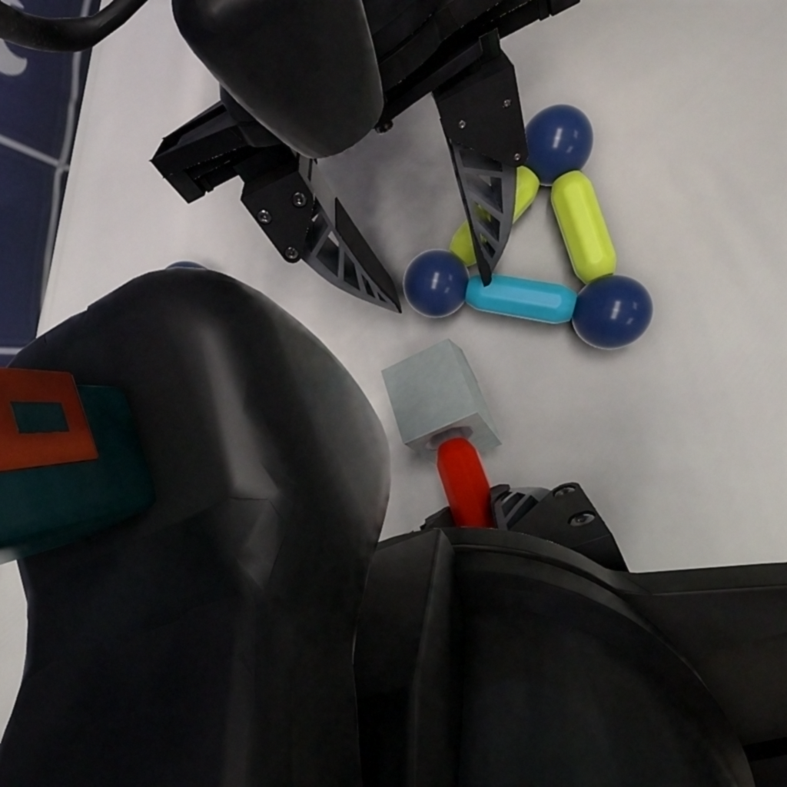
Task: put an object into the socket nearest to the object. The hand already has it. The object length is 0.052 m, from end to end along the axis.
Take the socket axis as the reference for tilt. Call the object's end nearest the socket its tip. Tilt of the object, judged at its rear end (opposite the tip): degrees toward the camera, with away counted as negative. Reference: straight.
3°
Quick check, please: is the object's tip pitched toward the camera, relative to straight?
No
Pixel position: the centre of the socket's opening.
(449, 438)
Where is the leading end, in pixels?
(452, 444)
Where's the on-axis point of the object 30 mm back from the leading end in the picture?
(475, 510)
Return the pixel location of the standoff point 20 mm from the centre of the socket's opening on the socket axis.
(465, 481)
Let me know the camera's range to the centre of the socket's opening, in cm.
19.7 cm
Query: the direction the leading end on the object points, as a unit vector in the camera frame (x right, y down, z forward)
[-0.24, -0.83, 0.51]
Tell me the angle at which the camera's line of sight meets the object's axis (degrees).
68 degrees
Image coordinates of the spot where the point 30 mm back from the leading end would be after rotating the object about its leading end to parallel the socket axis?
(476, 510)
